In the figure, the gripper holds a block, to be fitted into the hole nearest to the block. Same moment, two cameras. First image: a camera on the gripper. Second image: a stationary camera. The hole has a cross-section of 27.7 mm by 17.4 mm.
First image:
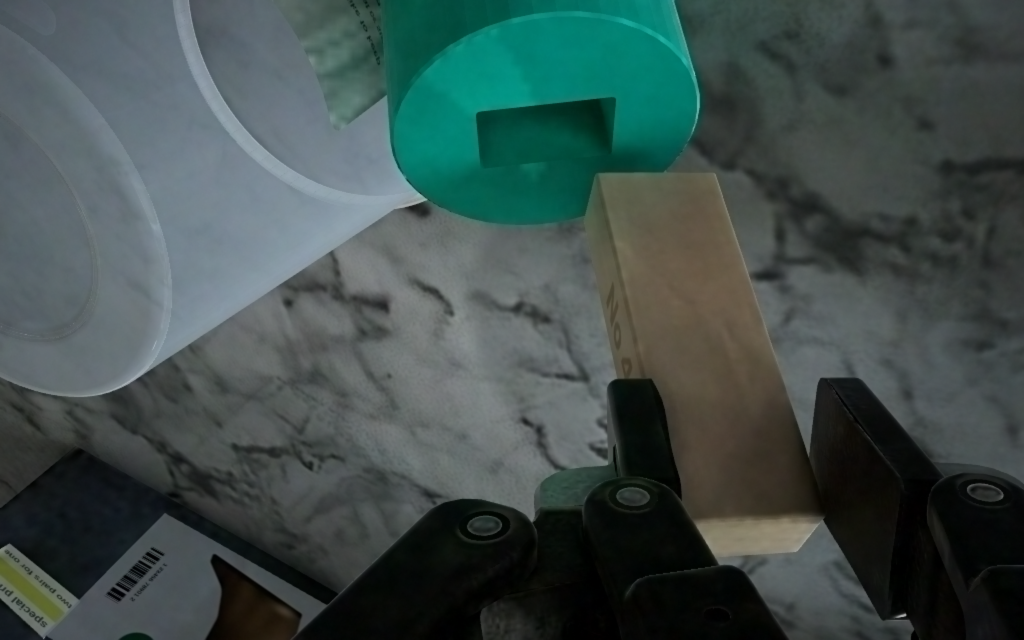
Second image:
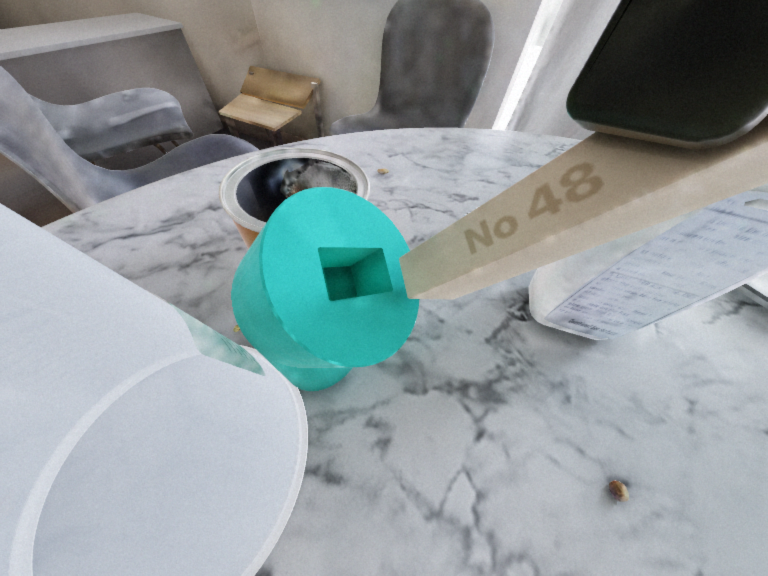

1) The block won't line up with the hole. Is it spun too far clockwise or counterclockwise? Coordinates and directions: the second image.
It's spun 9° too far clockwise.
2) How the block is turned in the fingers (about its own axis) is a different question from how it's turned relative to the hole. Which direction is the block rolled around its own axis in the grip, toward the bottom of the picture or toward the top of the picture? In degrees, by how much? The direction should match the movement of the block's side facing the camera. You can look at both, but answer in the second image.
7 degrees up
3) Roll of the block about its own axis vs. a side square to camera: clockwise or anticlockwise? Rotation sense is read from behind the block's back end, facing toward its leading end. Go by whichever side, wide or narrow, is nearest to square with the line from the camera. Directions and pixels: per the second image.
Clockwise
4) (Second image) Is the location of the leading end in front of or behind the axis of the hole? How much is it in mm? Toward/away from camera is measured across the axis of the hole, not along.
17.3 mm behind
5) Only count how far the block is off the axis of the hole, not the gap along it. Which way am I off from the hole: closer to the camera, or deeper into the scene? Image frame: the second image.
Deeper into the scene.
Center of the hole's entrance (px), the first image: [546, 133]
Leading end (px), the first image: [647, 196]
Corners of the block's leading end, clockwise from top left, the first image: [594, 170], [715, 170], [697, 219], [582, 221]
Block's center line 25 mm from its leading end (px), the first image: [673, 292]
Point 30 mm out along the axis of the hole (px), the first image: [567, 255]
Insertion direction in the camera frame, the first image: [-0.12, -0.85, 0.51]
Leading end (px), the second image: [426, 280]
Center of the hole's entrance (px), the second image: [359, 271]
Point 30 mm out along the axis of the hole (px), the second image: [426, 236]
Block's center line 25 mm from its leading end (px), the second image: [492, 248]
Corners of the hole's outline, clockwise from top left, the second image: [317, 247], [382, 247], [393, 291], [329, 301]
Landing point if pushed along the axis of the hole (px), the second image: [403, 288]
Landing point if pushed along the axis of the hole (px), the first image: [637, 150]
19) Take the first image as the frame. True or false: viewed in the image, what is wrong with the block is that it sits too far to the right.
True
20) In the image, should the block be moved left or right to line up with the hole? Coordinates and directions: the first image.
Left
